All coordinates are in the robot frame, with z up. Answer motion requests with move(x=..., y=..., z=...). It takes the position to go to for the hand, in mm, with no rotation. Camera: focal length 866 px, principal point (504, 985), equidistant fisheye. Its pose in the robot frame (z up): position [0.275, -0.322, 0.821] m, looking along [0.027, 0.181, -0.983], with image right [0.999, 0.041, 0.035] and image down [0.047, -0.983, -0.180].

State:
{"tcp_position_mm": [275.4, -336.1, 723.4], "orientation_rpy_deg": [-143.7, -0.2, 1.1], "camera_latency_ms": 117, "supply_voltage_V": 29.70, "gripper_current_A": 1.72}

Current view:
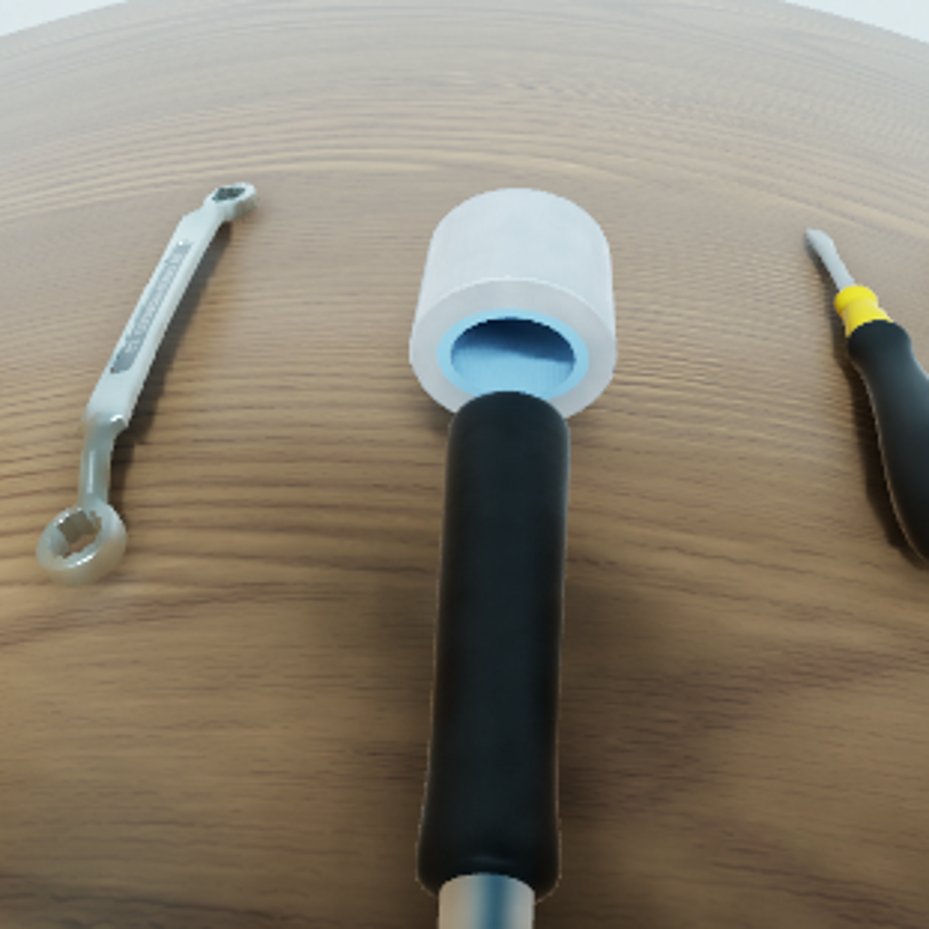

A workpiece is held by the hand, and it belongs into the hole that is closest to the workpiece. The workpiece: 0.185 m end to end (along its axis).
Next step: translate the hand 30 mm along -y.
move(x=275.4, y=-366.1, z=723.4)

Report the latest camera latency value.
117 ms

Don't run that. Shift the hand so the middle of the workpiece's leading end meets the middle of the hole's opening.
move(x=275.2, y=-320.0, z=724.5)
